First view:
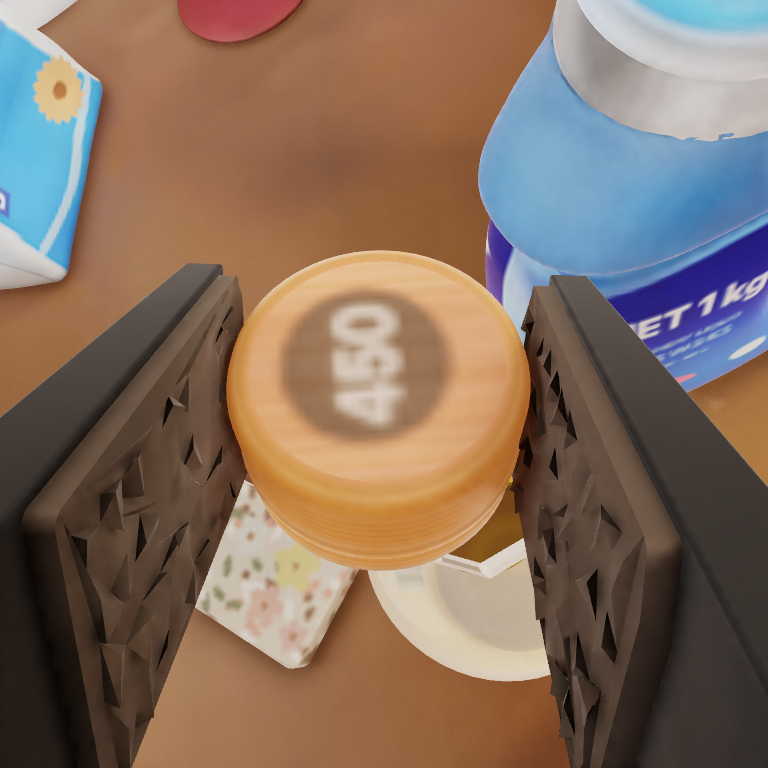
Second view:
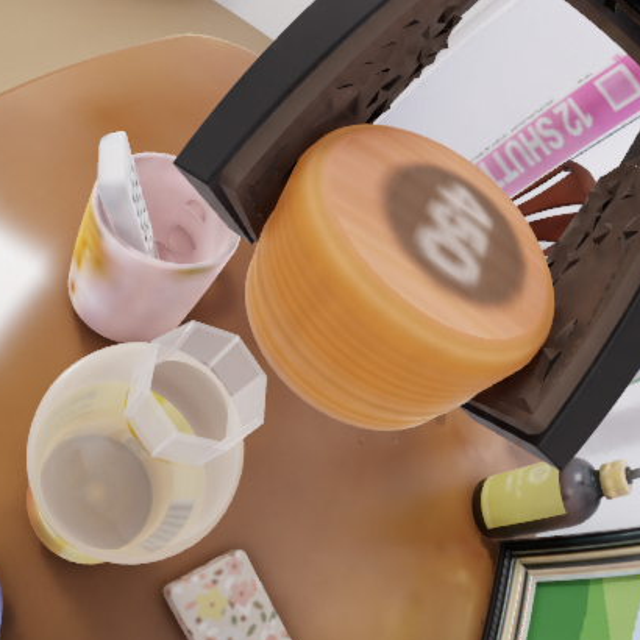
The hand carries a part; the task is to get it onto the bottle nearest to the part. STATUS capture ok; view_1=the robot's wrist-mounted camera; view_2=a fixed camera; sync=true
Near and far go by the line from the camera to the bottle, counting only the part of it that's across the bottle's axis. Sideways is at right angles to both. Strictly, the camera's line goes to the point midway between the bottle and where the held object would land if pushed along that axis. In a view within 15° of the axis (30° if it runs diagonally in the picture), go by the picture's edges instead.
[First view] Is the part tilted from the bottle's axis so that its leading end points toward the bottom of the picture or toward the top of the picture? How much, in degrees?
down, 11°

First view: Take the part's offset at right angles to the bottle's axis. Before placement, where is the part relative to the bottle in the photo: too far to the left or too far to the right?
It's too far to the left.

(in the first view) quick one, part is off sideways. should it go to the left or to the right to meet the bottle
to the right

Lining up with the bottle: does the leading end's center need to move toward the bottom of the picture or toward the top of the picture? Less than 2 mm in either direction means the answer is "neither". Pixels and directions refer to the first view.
neither

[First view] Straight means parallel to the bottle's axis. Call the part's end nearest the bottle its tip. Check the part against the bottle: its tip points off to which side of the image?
Left

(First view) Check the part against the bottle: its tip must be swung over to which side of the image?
Right
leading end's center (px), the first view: (381, 441)
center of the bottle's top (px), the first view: (470, 491)
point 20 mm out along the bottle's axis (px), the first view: (454, 466)
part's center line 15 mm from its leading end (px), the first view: (378, 380)
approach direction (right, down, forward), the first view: [0.22, 0.31, 0.92]
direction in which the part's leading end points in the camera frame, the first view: [0.02, 0.49, 0.87]
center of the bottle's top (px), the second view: (208, 382)
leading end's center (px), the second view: (367, 310)
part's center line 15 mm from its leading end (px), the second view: (430, 242)
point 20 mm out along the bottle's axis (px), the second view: (259, 336)
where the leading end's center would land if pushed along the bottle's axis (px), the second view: (235, 404)
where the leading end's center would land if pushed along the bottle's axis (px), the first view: (431, 495)
